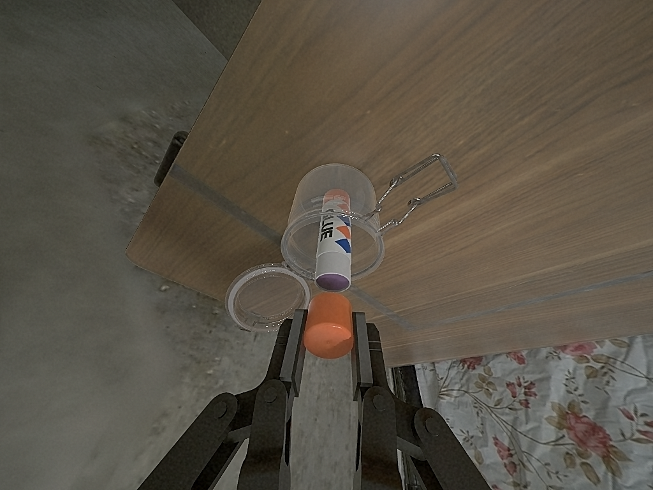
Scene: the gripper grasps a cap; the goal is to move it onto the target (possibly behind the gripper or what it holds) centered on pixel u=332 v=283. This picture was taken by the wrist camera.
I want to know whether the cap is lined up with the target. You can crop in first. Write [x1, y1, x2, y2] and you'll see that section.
[270, 270, 400, 400]
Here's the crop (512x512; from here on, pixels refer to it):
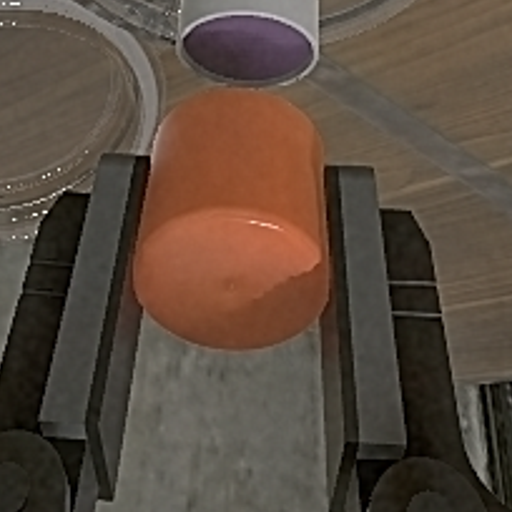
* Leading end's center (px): (238, 155)
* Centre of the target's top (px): (247, 53)
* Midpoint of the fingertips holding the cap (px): (233, 234)
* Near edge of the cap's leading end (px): (241, 87)
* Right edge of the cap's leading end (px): (323, 161)
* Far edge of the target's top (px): (245, 90)
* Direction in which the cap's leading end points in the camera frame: [0.06, -0.43, 0.90]
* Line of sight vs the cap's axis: 43°
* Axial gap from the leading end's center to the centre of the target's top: 19 mm
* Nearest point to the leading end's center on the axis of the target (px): (242, 155)
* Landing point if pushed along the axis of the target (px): (243, 53)
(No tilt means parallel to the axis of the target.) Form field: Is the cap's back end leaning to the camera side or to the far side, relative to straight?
The back end leans 22° to the camera side.
